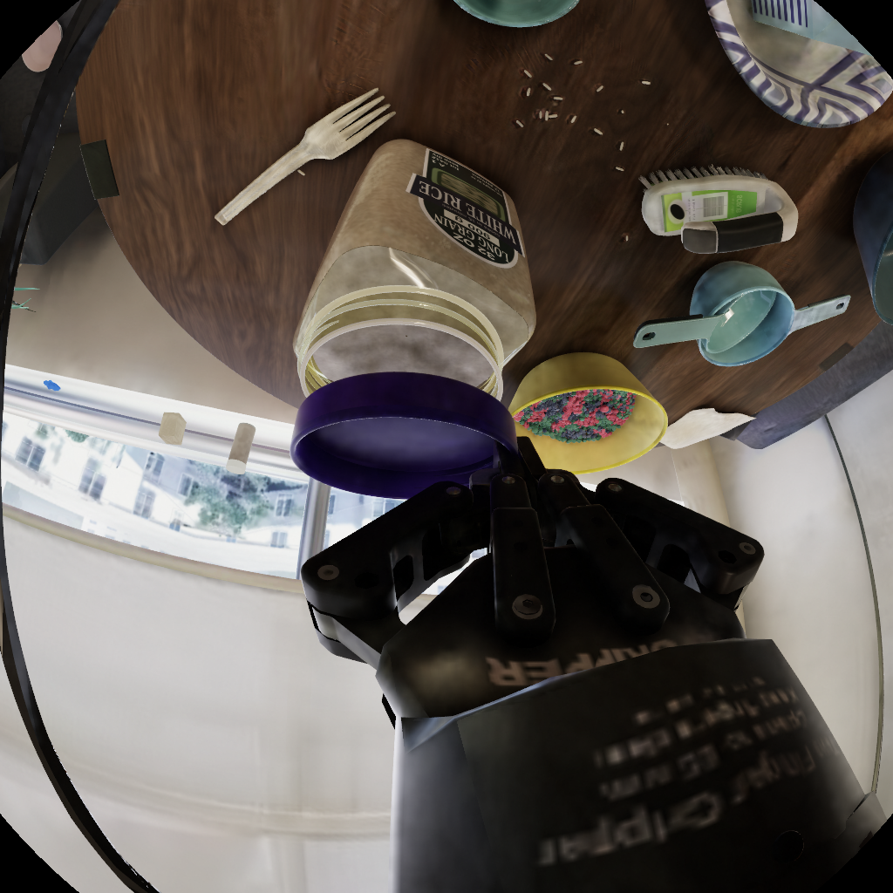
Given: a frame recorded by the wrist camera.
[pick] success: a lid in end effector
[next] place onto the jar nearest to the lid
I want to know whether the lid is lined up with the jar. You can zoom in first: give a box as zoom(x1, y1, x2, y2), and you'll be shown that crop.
zoom(240, 230, 600, 590)
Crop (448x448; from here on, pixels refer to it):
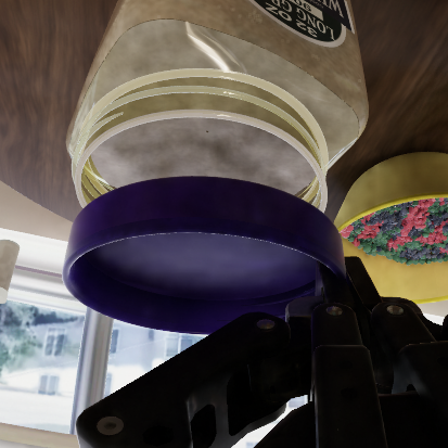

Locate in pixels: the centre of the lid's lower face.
(207, 250)

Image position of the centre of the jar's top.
(199, 203)

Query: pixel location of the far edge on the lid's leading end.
(201, 296)

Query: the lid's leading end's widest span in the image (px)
271

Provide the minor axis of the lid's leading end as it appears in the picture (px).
123

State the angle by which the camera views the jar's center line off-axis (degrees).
55

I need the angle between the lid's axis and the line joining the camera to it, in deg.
64

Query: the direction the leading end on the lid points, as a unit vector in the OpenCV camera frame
[0.00, -0.92, 0.40]

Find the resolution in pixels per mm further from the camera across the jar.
1.7

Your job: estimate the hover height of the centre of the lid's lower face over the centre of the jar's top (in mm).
13.8

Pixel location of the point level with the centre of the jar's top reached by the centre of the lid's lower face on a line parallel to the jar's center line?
(209, 216)

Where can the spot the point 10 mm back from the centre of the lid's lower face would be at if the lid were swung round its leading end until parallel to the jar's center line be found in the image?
(204, 276)

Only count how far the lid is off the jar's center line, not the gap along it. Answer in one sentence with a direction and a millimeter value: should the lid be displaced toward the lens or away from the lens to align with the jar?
It should be displaced 7.6 mm toward the lens.

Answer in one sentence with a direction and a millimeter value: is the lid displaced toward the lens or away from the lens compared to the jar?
It is displaced 7.6 mm away from the lens.

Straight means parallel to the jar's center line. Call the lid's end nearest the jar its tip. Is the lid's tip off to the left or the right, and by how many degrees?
The left, 2°

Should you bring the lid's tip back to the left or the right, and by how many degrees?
The right, 2°

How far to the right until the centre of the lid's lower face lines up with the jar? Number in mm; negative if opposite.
-4.1

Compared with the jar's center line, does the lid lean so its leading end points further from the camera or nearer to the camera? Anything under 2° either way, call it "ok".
nearer

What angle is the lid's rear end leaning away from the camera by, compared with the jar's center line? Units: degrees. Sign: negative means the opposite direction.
4
